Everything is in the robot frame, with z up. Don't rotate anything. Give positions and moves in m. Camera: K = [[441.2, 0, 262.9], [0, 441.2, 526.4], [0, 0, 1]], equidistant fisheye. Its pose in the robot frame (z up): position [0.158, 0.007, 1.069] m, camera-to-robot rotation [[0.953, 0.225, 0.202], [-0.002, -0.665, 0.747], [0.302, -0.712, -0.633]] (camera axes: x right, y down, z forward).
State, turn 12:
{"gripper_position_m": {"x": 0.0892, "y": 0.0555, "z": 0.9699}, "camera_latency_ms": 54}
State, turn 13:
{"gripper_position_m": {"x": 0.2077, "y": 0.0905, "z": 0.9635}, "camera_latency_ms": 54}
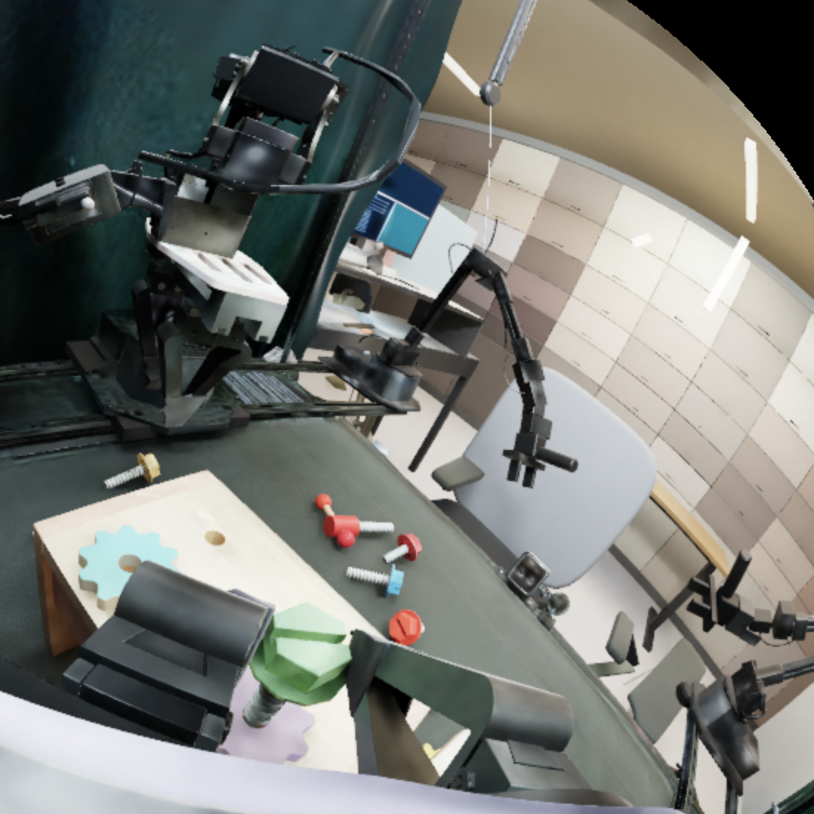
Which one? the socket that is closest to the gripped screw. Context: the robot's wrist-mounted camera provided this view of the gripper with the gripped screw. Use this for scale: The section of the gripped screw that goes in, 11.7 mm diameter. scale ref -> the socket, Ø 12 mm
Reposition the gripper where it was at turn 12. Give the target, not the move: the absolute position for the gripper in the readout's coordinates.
{"x": 0.0892, "y": 0.0555, "z": 0.9699}
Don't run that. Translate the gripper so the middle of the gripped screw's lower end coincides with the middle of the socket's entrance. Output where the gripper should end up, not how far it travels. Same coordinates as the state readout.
{"x": 0.2097, "y": 0.0925, "z": 0.9577}
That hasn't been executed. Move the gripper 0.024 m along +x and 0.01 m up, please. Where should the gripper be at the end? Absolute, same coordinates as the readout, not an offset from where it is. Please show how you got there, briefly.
Now at {"x": 0.2077, "y": 0.0905, "z": 0.9635}
Move by {"x": 0.0240, "y": 0.0000, "z": 0.0100}
x: 0.2077 + 0.0240 = 0.2317
y: 0.0905 + 0.0000 = 0.0905
z: 0.9635 + 0.0100 = 0.9735
=> {"x": 0.2317, "y": 0.0905, "z": 0.9735}
